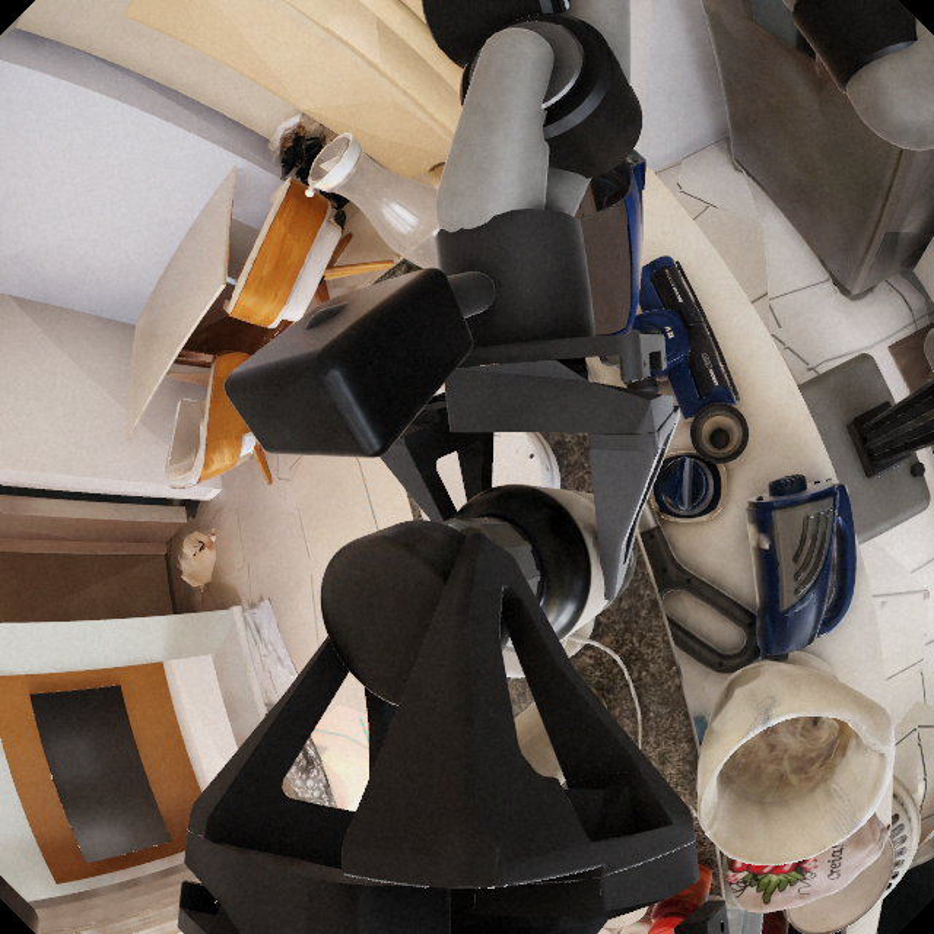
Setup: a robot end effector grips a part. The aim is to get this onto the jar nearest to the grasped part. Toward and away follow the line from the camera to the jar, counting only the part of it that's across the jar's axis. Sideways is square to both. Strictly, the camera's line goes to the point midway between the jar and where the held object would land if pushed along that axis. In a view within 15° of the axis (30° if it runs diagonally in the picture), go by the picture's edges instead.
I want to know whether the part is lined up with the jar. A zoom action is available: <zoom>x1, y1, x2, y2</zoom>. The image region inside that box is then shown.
<zoom>320, 450, 580, 710</zoom>
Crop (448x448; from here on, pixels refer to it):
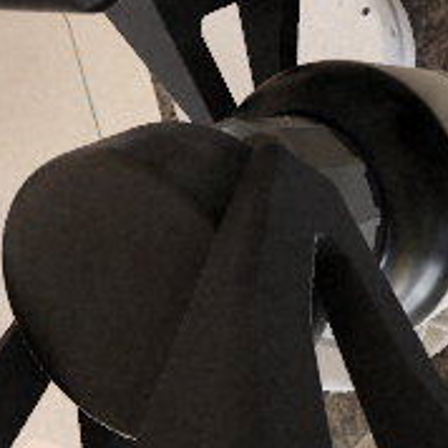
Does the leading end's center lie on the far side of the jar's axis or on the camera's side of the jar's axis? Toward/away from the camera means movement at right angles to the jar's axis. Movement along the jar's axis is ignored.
Camera's side
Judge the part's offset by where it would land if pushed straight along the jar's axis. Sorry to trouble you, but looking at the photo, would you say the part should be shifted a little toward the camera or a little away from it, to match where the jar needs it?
away
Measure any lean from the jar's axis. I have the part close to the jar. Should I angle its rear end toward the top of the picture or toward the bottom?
Top
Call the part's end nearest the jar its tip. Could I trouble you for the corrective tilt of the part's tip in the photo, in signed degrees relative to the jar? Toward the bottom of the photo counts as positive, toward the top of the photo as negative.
+13°
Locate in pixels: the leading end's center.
(195,260)
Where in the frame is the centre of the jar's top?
(237,228)
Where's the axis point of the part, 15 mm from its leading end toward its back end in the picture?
(143,297)
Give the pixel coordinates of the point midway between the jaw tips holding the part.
(178,231)
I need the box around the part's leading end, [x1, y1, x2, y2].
[80, 119, 335, 387]
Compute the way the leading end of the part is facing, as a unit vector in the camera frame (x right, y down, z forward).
[0.44, -0.10, 0.89]
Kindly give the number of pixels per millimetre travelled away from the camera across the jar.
4.5
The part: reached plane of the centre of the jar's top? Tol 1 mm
No
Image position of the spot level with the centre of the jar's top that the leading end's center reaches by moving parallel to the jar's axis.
(260,243)
